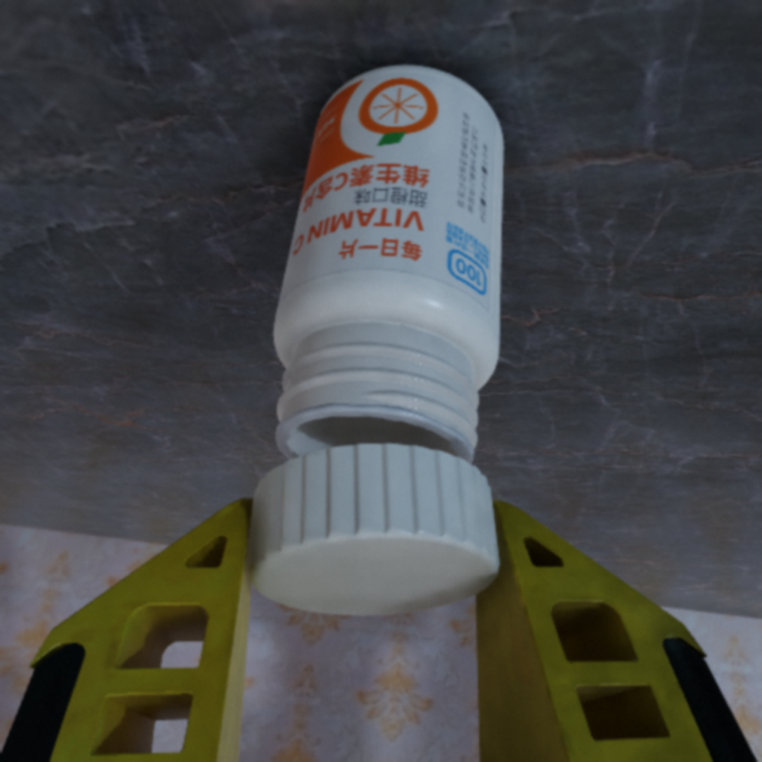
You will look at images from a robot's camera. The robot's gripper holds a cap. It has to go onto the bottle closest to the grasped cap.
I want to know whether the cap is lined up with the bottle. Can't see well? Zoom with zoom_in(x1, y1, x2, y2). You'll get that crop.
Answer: zoom_in(220, 330, 570, 680)
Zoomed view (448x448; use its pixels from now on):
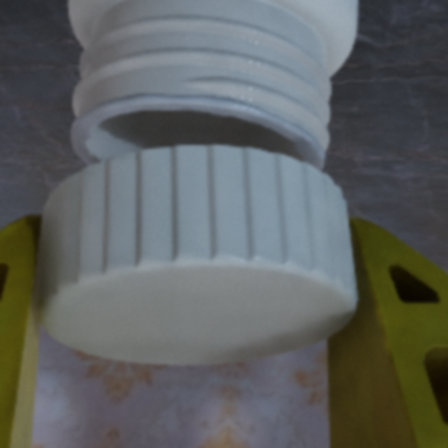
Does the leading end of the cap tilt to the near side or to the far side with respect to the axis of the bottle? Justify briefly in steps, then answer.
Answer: If it were straight, the cap would be seen about 72° from end-on
It's seen about 66° from end-on
Its rear end leans 72 - 66 = 6° to the near side, so its leading end points to the far side
=> Far side
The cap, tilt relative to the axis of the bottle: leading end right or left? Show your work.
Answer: Leading end at (195,217)
10 mm back along its center line: (197,286)
If it were straight, that would be at (187,288)
The difference has a component of 9.7 px right
At about 7.5 px/mm, that's 9.7 / 7.5 = 1.3 mm
Its rear end leans asin(1.3 / 10) = 7° that way, so its leading end points left
=> Left
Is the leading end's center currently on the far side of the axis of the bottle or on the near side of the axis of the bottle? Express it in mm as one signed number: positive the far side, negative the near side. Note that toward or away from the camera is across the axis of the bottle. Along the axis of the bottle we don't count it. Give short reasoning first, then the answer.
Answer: Leading end at (195,217), bottle at (195,158)
Gap along the axis ≈ 7.7 mm
Pushed straight on, it lands at (201,165)
Its miss has a component of 7.0 px to the far side
Scale that way ≈ 2.6 px/mm
Offset = 7.0 / 2.6 = 2.7 mm
=> 2.7
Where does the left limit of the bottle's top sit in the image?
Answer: (67,143)
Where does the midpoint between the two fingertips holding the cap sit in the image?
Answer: (193,226)
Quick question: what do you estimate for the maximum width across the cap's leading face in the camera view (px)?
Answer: 302
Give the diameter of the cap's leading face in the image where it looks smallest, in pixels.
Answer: 127
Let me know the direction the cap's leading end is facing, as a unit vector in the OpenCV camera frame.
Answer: [-0.03, -0.83, 0.56]
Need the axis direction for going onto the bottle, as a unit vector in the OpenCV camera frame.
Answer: [0.10, -0.88, 0.47]
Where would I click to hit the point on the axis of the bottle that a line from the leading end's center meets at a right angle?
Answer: (189,210)
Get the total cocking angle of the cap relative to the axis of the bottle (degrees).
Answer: 10
